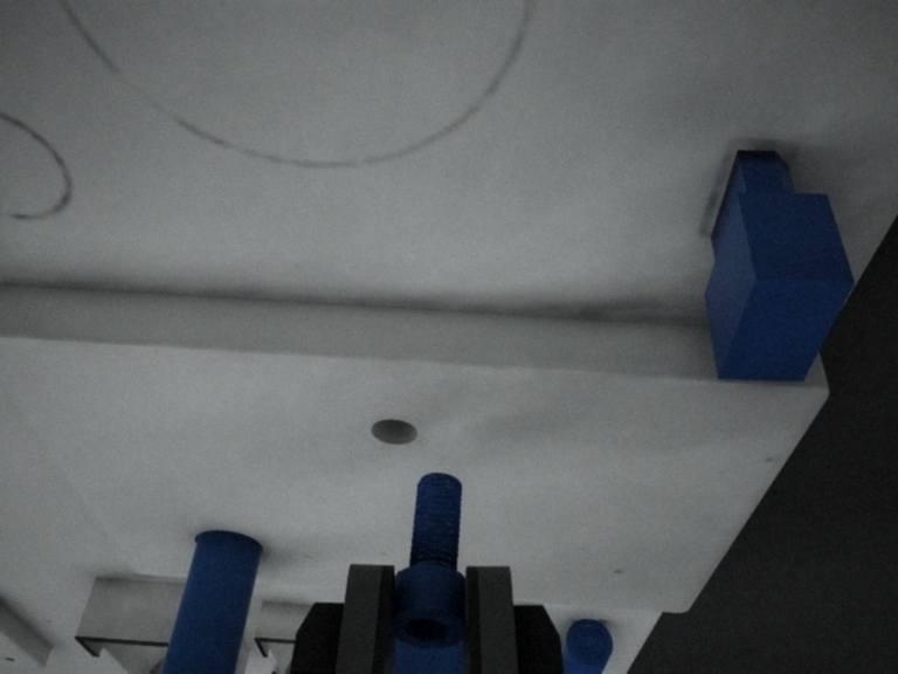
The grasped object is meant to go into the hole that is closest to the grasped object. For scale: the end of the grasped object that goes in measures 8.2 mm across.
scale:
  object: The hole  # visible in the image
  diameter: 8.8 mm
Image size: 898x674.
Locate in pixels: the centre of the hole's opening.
[394, 432]

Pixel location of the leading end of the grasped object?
[440, 484]

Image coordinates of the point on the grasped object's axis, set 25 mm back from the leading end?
[429, 608]

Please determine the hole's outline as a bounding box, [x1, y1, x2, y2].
[371, 420, 417, 444]

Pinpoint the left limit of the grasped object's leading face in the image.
[417, 481]

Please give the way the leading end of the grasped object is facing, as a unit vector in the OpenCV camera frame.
[0.06, -0.67, 0.74]

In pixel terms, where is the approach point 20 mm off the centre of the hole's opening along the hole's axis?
[382, 528]

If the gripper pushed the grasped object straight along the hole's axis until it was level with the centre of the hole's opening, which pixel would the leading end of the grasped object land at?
[444, 432]

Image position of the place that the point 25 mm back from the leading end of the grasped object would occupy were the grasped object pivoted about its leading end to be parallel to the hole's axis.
[428, 620]

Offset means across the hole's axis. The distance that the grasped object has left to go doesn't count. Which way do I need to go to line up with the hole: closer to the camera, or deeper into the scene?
Deeper into the scene.

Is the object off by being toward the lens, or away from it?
Toward the lens, 2 mm.

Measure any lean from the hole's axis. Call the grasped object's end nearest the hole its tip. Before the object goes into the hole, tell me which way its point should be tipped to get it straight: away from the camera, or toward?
Toward
